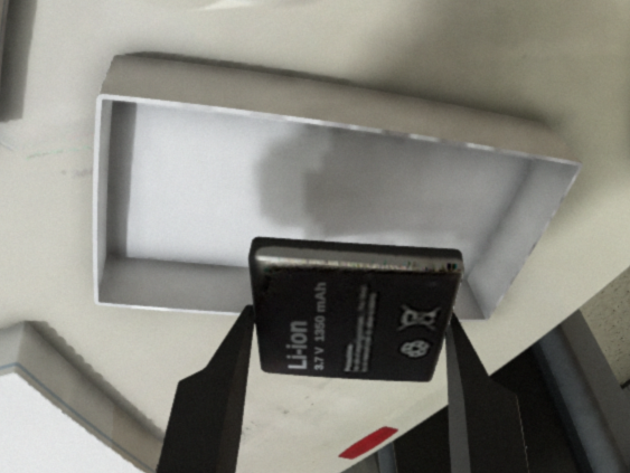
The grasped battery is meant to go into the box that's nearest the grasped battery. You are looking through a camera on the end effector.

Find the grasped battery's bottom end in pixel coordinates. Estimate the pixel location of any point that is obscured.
(352, 308)
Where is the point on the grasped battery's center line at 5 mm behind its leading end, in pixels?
(351, 322)
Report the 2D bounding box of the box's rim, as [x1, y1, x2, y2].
[98, 95, 579, 319]
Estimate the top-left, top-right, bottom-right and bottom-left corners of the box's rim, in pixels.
(98, 95), (579, 165), (486, 319), (98, 302)
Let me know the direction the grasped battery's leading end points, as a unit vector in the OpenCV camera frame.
[0.04, -0.64, 0.77]
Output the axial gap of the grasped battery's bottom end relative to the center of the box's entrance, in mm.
36
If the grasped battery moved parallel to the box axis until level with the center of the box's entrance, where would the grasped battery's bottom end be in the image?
(329, 225)
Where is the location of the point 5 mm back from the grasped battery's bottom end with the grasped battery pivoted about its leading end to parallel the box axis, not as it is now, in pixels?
(355, 321)
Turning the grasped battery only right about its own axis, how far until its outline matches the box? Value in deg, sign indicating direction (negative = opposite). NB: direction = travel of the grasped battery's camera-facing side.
13
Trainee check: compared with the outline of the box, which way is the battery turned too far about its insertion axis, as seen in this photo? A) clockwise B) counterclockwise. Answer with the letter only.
B
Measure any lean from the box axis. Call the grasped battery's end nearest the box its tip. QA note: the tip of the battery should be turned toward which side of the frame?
Left
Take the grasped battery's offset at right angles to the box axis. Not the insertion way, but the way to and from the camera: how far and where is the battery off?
6 mm too close to the camera
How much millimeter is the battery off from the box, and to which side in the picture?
2 mm to the left
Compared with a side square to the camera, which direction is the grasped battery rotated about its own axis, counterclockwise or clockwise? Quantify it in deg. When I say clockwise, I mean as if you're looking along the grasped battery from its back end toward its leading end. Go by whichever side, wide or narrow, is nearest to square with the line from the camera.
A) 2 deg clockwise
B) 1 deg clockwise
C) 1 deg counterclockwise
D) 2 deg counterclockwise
A
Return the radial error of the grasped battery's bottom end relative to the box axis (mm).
6
